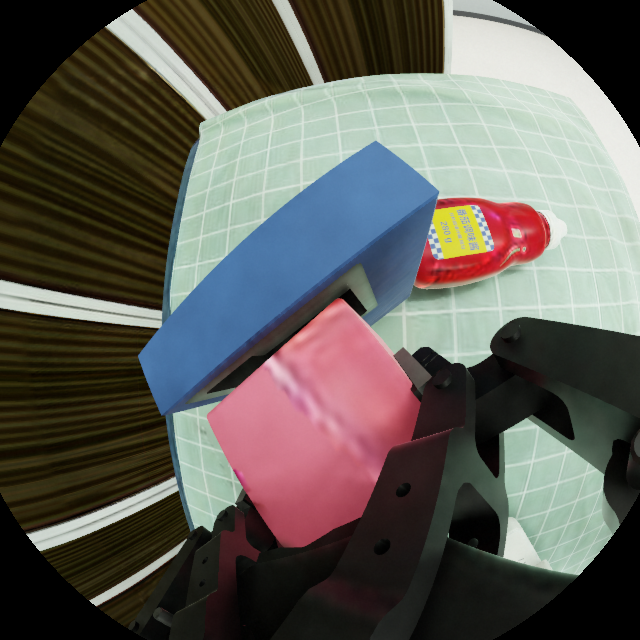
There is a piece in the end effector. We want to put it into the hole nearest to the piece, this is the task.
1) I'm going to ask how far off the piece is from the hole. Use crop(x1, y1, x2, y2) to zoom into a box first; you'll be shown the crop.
crop(60, 190, 370, 500)
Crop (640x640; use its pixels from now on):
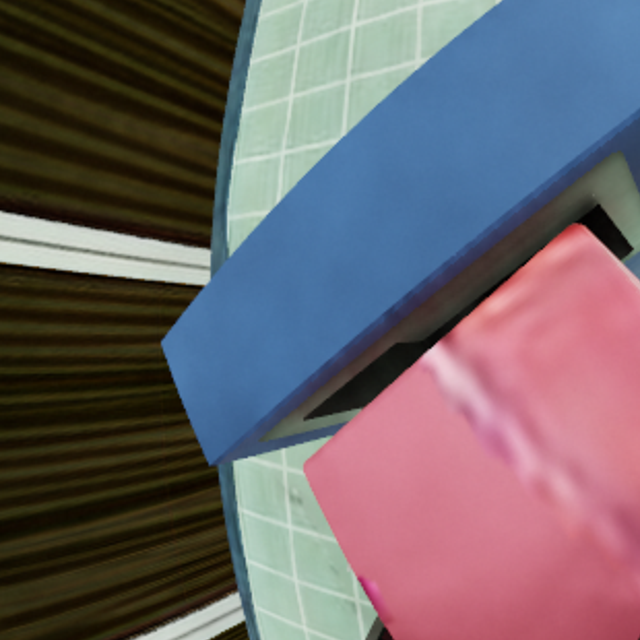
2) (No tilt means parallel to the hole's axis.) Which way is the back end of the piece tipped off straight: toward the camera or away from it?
The back end is tipped toward the camera.
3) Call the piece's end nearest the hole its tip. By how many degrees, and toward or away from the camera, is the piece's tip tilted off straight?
11.0 degrees, away from the camera.
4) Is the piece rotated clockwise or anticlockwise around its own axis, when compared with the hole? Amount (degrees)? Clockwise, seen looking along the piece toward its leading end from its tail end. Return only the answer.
anticlockwise, 0.4 degrees
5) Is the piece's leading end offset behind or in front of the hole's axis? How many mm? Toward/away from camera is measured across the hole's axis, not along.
Can't tell exactly from this view: probably between 10 mm in front and 1 mm behind. A closer look or another angle would help.
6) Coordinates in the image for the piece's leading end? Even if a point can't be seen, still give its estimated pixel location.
x=505, y=371
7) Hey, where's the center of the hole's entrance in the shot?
x=495, y=322
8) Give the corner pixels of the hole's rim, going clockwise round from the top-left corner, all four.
x=298, y=421, x=589, y=190, x=634, y=249, x=450, y=386
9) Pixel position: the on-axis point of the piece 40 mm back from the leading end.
x=608, y=520
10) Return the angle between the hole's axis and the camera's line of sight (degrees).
78.1 degrees
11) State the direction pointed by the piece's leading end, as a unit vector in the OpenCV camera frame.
[-0.55, -0.72, 0.42]
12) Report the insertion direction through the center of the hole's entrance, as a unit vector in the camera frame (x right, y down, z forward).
[-0.56, -0.79, 0.25]
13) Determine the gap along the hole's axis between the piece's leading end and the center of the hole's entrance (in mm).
12 mm
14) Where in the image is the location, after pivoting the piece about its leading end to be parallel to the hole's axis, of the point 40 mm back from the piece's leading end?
x=605, y=516
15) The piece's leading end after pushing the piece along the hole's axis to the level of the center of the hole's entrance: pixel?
x=477, y=329
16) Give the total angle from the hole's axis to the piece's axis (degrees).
11.0 degrees
